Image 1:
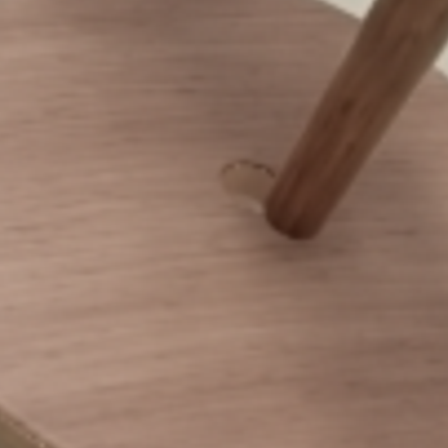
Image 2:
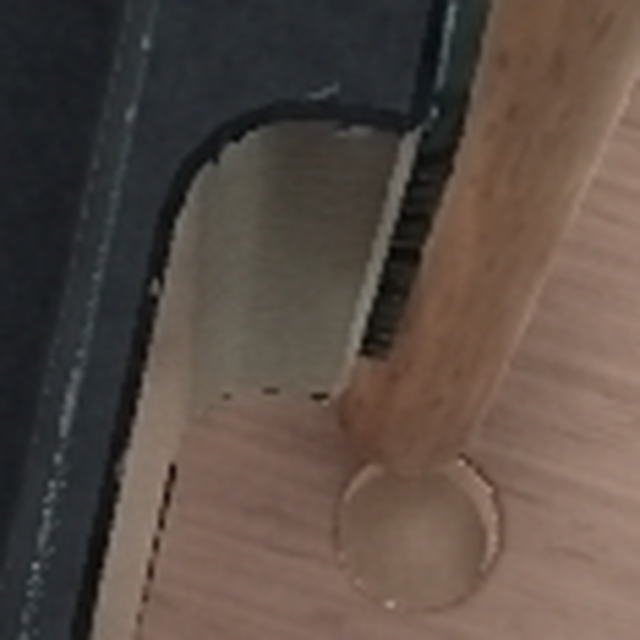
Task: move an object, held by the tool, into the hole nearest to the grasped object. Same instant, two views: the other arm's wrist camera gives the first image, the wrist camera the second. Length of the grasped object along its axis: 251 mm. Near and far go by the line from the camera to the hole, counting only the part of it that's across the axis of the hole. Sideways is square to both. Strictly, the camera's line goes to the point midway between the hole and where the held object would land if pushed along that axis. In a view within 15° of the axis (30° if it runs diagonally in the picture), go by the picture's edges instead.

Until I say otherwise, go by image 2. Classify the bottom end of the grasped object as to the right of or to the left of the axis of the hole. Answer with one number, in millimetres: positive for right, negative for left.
-1.2

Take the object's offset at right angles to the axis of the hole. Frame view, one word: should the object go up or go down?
down

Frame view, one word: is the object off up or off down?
up

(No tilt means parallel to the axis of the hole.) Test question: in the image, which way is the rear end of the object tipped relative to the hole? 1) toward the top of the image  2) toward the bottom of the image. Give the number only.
1

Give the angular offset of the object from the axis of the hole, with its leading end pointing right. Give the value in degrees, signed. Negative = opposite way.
-1

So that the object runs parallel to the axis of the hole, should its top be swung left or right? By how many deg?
1 deg left
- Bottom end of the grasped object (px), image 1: (292, 215)
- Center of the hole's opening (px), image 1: (254, 185)
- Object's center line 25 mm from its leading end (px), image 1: (339, 137)
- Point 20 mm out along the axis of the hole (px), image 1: (284, 116)
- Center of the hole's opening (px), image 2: (418, 526)
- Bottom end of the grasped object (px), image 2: (408, 401)
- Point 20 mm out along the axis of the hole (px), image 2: (438, 486)
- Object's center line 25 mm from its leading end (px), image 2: (440, 309)
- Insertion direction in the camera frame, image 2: [-0.15, 0.29, 0.95]
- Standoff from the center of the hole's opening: 1.5 mm
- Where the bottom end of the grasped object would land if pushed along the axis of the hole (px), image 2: (407, 404)
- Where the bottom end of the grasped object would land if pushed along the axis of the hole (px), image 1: (289, 220)
